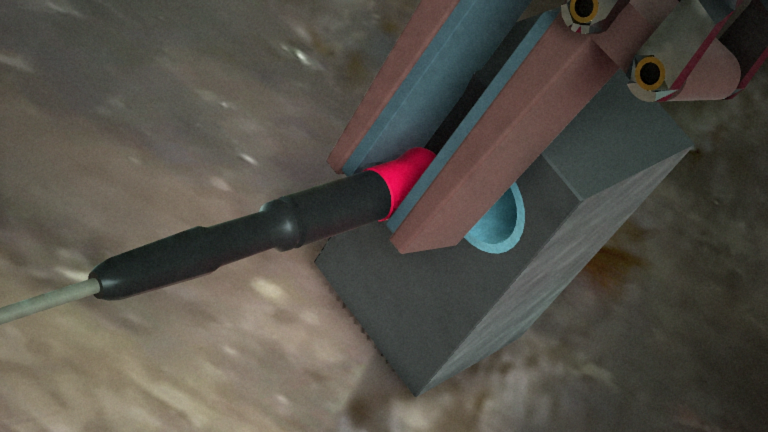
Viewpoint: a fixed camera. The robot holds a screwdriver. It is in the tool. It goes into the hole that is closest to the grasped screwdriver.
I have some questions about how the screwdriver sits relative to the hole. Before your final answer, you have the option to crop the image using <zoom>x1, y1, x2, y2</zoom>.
<zoom>160, 2, 590, 432</zoom>
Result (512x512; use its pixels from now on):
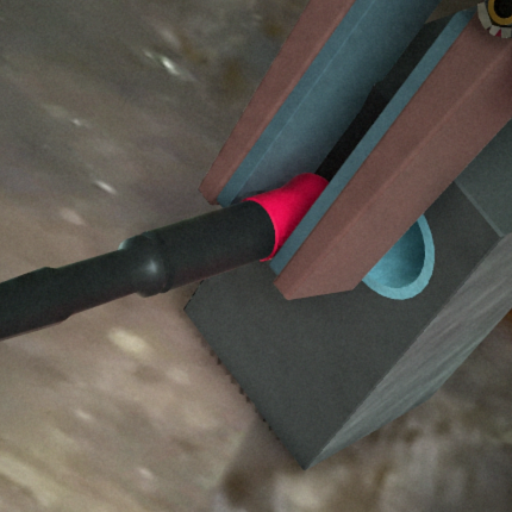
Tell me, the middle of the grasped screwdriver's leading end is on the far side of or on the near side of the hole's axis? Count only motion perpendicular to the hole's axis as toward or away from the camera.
Far side
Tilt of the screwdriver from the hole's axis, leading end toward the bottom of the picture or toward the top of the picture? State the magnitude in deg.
Down, 4°
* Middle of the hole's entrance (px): (384, 238)
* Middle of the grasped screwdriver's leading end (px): (317, 209)
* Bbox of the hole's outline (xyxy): [346, 188, 424, 288]
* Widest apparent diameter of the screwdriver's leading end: 78 px
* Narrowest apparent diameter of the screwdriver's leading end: 51 px
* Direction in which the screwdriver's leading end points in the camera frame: [0.74, -0.25, 0.63]
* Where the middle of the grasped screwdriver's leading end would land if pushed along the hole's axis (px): (349, 195)
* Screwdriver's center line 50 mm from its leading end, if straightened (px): (110, 299)
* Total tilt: 4°
